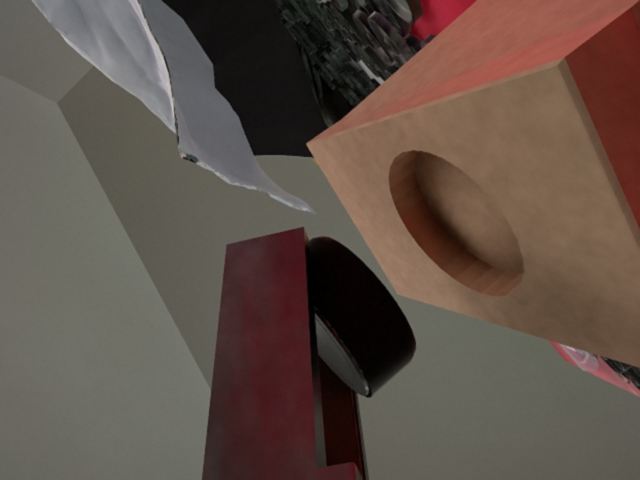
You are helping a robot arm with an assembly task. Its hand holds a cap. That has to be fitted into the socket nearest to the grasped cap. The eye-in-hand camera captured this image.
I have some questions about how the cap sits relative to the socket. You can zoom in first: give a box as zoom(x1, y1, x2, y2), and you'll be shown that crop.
zoom(230, 50, 570, 390)
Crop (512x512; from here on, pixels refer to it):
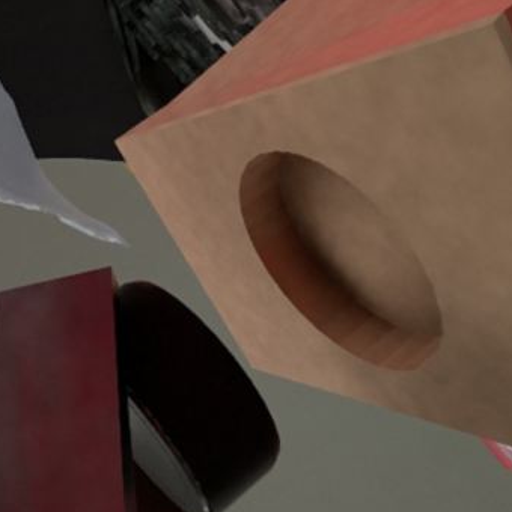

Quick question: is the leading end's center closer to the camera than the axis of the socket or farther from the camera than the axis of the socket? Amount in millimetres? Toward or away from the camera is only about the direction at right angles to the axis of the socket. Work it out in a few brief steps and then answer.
Leading end at [201, 370], socket at [330, 265]
Gap along the axis ≈ 20.6 mm
Pushed straight in, it lands at [299, 290]
Its miss has a component of 39.5 px farther from the camera
Scale that way ≈ 3.04 px/mm
Offset = 39.5 / 3.04 = 13.0 mm
Final answer: 13.0 mm farther

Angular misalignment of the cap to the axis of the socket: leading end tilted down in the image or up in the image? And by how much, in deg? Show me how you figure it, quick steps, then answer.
Leading end at [201, 370]
10 mm back along its center line: [150, 412]
If it were straight, that would be at [150, 412]
The difference has a component of 0.0 px down in the image
At about 6.92 px/mm, that's 0.0 / 6.92 = 0.0 mm
Its tail end leans asin(0.0 / 10) = 0° that way
Final answer: 0 degrees

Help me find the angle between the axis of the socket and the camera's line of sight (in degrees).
62

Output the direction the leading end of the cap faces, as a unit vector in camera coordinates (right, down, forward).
[0.77, -0.58, 0.27]
